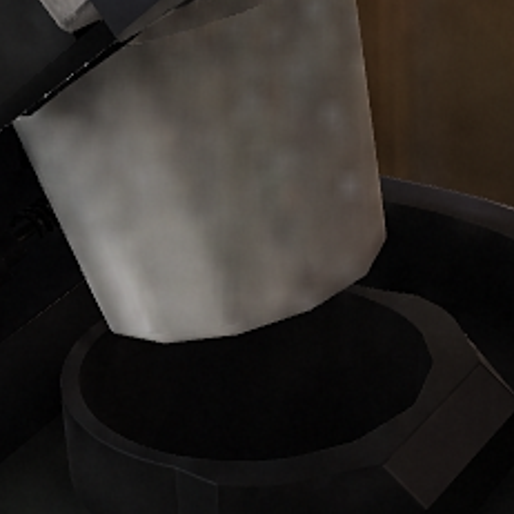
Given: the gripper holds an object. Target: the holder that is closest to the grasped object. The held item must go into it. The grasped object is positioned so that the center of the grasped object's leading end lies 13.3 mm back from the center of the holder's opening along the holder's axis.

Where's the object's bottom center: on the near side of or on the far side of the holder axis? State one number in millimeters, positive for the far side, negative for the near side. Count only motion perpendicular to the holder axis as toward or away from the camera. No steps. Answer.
0.1
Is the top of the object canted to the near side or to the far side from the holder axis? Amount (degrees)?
far side, 7 deg
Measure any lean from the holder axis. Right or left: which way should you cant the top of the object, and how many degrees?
Right, 12 degrees
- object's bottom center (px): (243, 278)
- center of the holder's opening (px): (255, 367)
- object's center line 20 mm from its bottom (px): (201, 133)
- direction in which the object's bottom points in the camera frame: [0.24, 0.89, 0.39]
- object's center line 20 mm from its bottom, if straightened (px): (235, 135)
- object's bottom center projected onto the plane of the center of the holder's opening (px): (248, 367)
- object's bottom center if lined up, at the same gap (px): (250, 278)
